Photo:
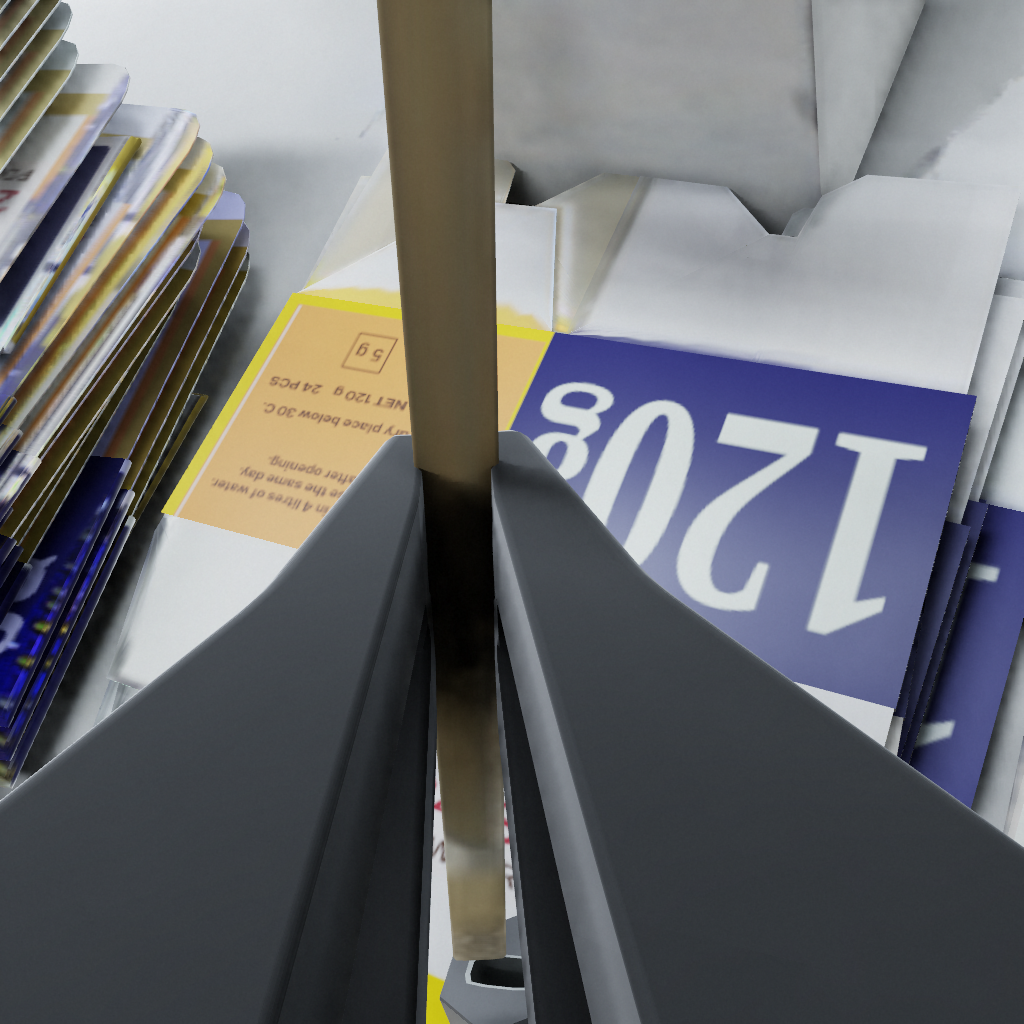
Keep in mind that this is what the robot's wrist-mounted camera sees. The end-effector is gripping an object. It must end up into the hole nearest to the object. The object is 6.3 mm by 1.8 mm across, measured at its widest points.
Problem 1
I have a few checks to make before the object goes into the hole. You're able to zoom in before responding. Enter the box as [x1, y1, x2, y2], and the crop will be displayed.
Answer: [250, 724, 550, 1024]
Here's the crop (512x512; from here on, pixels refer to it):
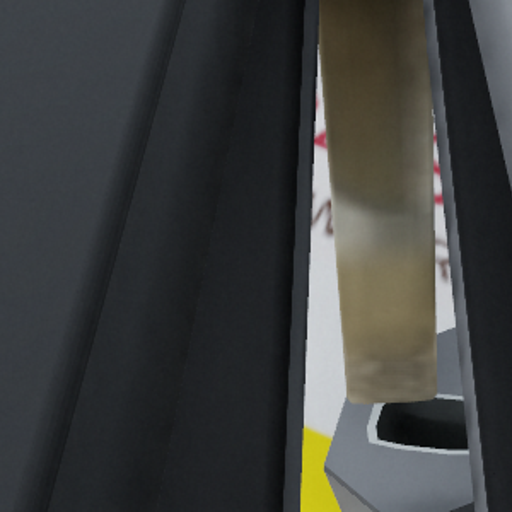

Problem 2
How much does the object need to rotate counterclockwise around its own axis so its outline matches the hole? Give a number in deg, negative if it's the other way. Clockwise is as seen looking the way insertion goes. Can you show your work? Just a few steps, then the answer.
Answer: Across its leading end, its midline runs from [346, 392] to [437, 388]
Matched to the hole, that would run from [348, 380] to [435, 400]
So it's rolled about 17° counterclockwise
=> -17

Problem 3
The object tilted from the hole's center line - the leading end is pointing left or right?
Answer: Left

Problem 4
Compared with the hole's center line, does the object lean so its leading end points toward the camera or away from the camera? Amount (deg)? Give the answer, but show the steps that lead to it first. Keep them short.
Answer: Leading end at [392, 390]
30 mm back along its center line: [380, 143]
If it were straight, that would be at [278, 91]
The difference has a component of 74.3 px toward the camera
At about 11.78 px/mm, that's 74.3 / 11.78 = 6.3 mm
Its tail end leans asin(6.3 / 30) = 12° that way, so its leading end points away from the camera
=> Away, 12 degrees

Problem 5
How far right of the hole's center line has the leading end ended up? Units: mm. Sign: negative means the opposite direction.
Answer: -1.9

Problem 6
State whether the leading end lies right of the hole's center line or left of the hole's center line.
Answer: Left

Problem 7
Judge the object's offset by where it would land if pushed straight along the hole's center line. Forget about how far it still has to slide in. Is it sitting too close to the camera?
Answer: Yes

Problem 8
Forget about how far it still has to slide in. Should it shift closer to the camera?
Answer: No

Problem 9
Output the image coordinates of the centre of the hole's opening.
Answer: [432, 422]

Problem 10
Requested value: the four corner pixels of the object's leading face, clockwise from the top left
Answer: [346, 380], [436, 376], [437, 400], [346, 405]

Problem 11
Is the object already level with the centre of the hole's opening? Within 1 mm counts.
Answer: No

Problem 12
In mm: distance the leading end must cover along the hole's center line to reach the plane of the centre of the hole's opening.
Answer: 12.7 mm

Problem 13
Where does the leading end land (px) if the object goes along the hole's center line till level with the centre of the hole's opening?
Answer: [432, 496]
